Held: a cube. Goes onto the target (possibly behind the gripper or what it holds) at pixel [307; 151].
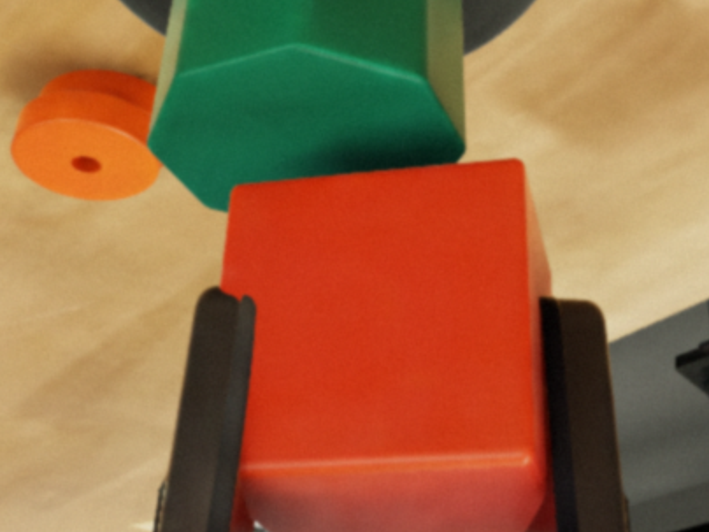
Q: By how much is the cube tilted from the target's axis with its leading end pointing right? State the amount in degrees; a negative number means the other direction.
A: 1

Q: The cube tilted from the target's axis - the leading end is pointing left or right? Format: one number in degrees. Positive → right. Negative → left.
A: 1
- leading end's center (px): (400, 227)
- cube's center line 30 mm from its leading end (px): (394, 481)
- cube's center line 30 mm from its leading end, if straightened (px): (397, 478)
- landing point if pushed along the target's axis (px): (401, 153)

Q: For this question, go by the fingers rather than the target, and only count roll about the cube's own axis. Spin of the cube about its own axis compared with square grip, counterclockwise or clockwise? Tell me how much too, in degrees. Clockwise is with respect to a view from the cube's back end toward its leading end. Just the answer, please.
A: counterclockwise, 15°

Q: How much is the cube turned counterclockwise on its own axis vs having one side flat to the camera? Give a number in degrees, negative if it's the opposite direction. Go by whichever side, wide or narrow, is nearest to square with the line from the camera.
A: 13

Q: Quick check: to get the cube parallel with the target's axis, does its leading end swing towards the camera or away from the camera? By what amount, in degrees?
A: away, 2°

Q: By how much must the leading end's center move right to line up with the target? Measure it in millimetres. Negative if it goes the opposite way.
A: -11.7

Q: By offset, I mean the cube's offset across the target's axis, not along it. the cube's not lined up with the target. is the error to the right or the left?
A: to the right
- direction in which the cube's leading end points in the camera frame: [0.01, -0.83, 0.56]
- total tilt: 2°
